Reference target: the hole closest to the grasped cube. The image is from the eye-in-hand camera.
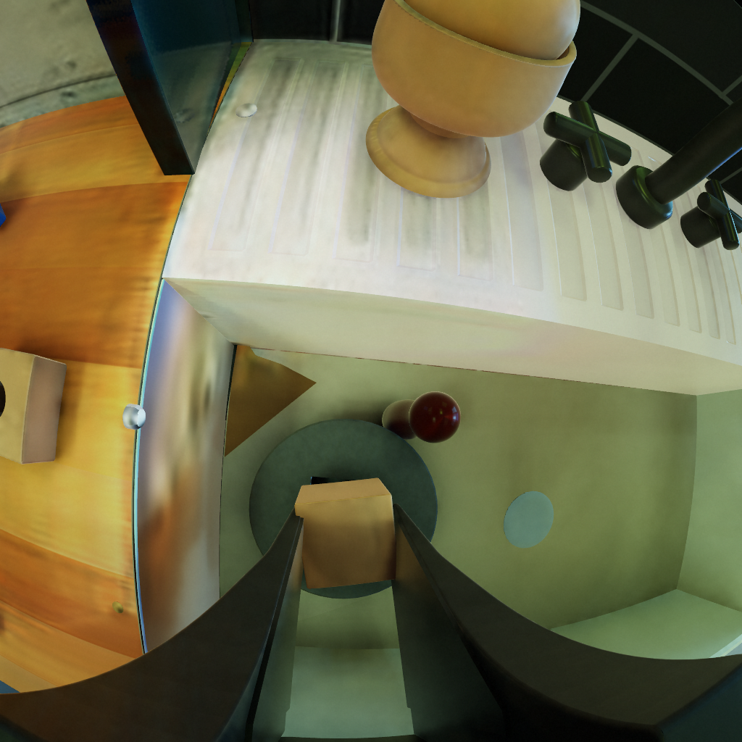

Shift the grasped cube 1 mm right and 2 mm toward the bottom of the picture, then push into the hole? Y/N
No. Tilt the grasped cube's rear end 2° toward the top of the picture, pivoting on its leading end. Roll it 11° clockwise, as seen from its rear end. Then make that move, and slide it straight in.
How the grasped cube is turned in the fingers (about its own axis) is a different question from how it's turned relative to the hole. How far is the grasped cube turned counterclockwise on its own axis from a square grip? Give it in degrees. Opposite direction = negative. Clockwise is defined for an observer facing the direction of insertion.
9
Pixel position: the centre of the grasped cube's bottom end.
(344, 518)
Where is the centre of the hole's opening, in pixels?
(344, 514)
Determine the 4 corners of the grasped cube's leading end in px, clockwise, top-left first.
(300, 485), (379, 477), (386, 548), (310, 556)
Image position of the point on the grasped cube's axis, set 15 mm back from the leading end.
(346, 530)
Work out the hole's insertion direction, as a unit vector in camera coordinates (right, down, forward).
[-0.12, 0.14, 0.98]
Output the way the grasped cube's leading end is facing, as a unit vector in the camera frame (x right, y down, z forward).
[-0.11, 0.11, 0.99]
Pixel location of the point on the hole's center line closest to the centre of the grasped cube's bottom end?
(346, 522)
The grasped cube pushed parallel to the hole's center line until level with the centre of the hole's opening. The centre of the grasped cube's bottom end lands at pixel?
(342, 510)
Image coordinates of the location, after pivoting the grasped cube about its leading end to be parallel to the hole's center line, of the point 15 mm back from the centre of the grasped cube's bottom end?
(346, 528)
